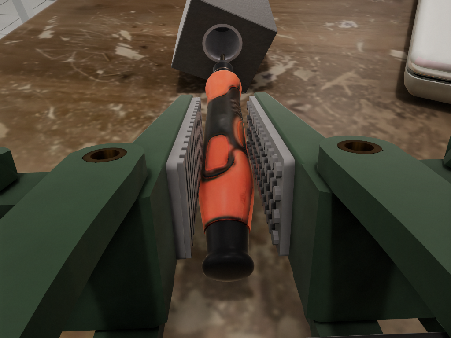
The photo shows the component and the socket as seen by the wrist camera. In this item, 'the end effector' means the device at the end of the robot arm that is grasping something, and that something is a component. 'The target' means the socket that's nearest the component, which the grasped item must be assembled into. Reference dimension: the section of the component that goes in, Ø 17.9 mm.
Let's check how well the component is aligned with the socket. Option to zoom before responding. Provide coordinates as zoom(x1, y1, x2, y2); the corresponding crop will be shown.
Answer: zoom(160, 0, 280, 120)
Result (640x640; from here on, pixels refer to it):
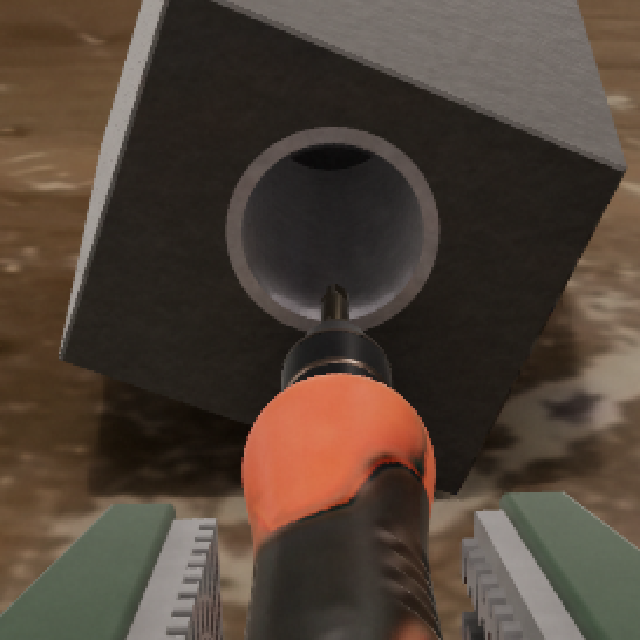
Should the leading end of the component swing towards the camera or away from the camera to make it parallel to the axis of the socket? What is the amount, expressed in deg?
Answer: away, 1°
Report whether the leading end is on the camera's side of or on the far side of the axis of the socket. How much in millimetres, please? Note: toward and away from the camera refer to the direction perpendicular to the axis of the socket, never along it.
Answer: far side, 4 mm
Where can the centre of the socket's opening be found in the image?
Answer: x=332, y=235
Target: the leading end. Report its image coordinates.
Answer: x=334, y=286
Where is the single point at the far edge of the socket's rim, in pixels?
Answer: x=334, y=321
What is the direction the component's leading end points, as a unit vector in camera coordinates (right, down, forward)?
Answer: [-0.02, -0.75, 0.66]
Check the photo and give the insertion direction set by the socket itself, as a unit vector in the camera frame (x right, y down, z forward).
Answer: [-0.02, -0.73, 0.68]
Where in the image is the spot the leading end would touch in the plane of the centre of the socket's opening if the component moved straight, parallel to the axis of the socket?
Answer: x=333, y=273
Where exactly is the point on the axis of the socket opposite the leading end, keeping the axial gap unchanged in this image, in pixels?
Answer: x=333, y=248
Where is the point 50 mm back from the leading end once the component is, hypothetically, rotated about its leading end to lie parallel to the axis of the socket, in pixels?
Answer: x=339, y=564
